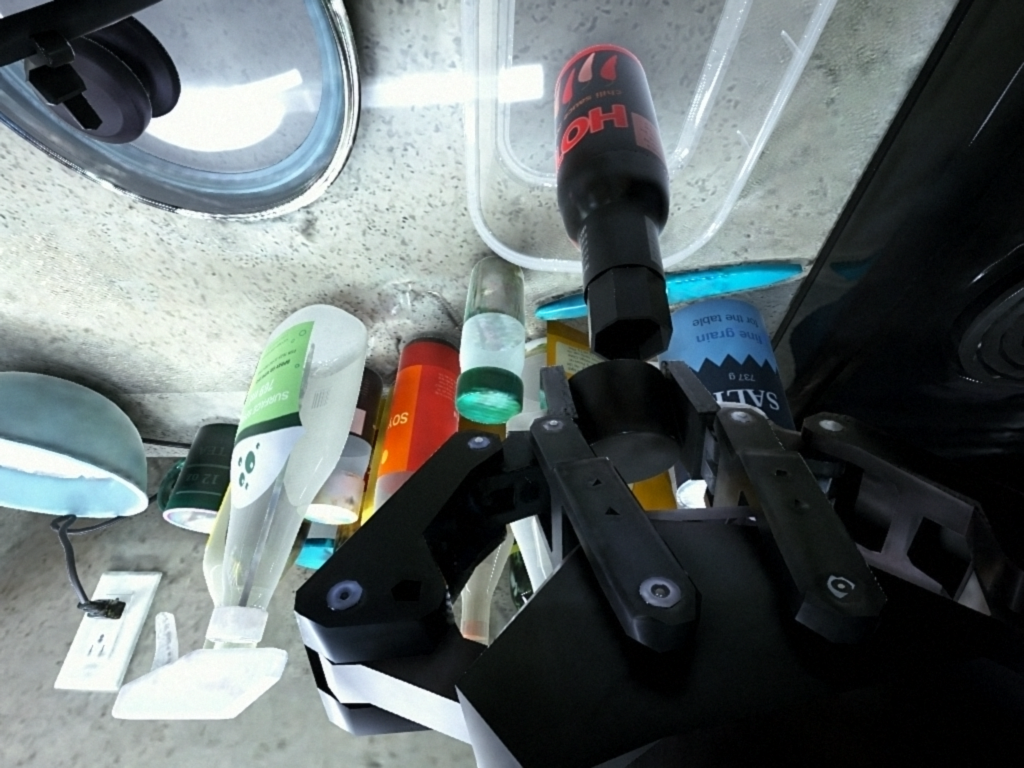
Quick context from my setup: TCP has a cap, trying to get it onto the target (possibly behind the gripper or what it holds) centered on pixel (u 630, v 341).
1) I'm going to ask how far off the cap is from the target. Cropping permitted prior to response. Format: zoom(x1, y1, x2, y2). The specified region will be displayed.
zoom(500, 300, 740, 540)
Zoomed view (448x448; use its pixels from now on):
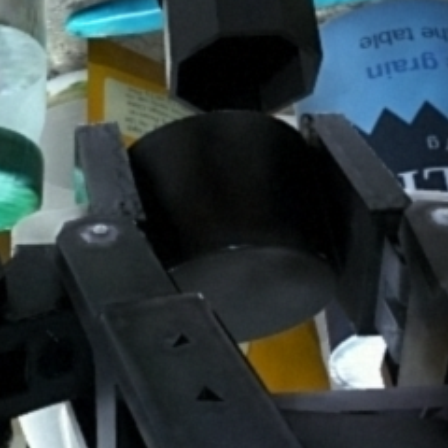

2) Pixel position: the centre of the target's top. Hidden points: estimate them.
(243, 78)

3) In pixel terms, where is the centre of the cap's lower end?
(208, 172)

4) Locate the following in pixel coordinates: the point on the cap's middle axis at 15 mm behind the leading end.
(222, 245)

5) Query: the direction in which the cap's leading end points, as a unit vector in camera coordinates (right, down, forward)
[-0.04, -0.79, 0.61]

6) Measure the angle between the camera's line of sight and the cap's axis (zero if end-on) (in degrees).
55

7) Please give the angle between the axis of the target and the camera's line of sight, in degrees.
54

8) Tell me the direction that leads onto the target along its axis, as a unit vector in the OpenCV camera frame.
[0.03, -0.84, 0.54]

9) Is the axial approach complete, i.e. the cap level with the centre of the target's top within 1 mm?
no

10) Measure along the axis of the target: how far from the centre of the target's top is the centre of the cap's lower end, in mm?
20.9 mm

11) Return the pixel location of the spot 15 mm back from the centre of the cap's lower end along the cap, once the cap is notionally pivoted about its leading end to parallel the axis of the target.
(214, 249)

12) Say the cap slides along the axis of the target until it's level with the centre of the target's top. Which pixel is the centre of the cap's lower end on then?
(199, 76)

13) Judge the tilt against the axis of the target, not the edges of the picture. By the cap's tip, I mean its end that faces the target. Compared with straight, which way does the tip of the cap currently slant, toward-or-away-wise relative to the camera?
Away from the camera

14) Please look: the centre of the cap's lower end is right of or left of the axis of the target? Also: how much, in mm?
7.8 mm left

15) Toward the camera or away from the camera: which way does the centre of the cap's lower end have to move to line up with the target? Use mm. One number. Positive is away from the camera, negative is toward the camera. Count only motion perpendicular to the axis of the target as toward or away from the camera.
2.1

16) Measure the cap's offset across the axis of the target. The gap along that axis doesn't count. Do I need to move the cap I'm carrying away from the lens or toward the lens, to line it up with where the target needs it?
I need to move it away from the lens.

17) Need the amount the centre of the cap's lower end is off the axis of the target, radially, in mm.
8.1
